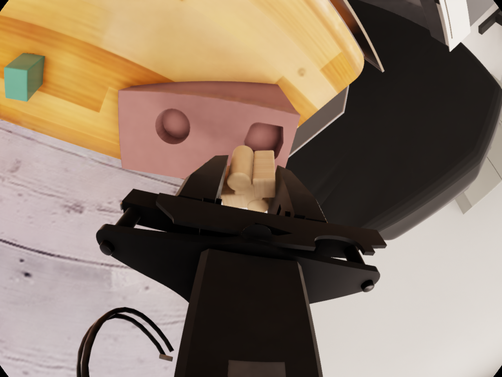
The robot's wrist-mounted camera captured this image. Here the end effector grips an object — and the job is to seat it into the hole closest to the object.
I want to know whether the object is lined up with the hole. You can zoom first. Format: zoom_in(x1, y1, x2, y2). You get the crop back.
zoom_in(190, 90, 310, 210)
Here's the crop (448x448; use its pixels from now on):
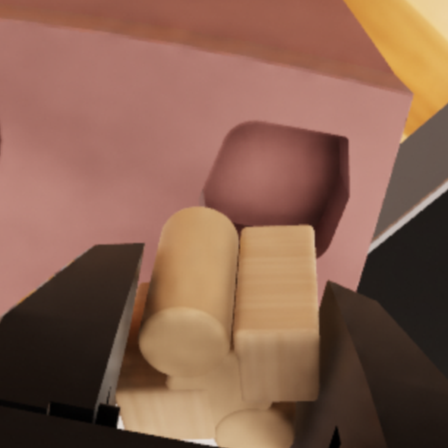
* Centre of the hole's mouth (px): (275, 192)
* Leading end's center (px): (227, 279)
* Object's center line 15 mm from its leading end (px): (221, 339)
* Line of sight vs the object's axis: 36 degrees
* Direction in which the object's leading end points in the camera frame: [0.06, -0.67, 0.74]
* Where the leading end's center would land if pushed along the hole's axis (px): (228, 206)
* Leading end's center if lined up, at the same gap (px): (285, 263)
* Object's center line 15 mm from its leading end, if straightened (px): (226, 325)
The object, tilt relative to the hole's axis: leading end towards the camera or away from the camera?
Towards
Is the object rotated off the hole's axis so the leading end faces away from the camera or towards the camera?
Towards
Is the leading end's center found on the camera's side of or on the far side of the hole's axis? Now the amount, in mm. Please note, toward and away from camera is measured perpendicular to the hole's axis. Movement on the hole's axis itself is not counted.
2.3 mm to the far side
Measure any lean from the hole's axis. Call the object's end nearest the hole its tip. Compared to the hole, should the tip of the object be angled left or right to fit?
Left.
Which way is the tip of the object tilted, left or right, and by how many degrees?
Right, 4 degrees
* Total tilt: 10 degrees
